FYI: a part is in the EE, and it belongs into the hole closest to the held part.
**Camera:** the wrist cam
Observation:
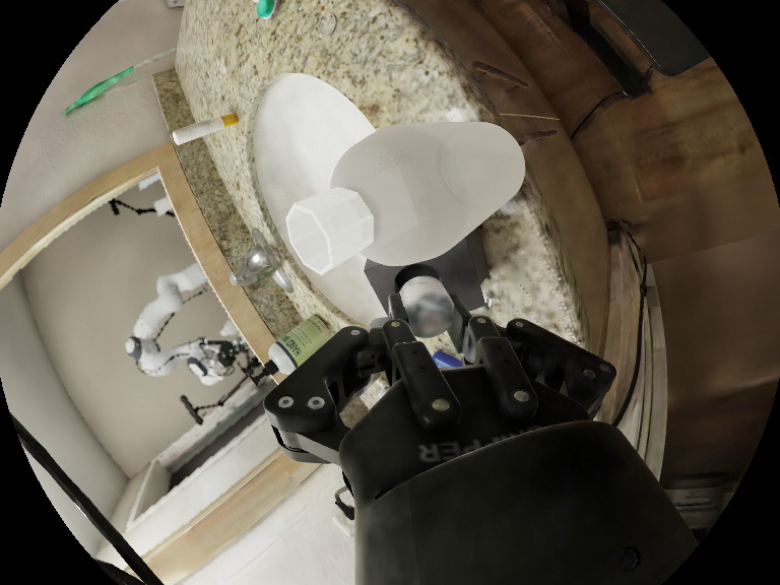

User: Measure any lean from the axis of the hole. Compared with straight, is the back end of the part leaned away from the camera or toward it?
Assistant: Toward the camera
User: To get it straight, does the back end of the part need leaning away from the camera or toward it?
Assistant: Away from the camera
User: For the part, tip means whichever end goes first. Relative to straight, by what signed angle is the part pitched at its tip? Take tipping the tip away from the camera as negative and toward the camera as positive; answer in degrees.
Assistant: -4.2°
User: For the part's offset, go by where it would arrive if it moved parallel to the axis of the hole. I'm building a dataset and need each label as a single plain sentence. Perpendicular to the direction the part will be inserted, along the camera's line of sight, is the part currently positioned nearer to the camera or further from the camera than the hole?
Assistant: It is positioned nearer to the camera.
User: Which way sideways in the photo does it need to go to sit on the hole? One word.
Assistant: left
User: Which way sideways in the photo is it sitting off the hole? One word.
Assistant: right
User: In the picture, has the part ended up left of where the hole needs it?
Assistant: No
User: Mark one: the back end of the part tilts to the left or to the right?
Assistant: right
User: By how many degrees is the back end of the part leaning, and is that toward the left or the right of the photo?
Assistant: 7.1°, toward the right.
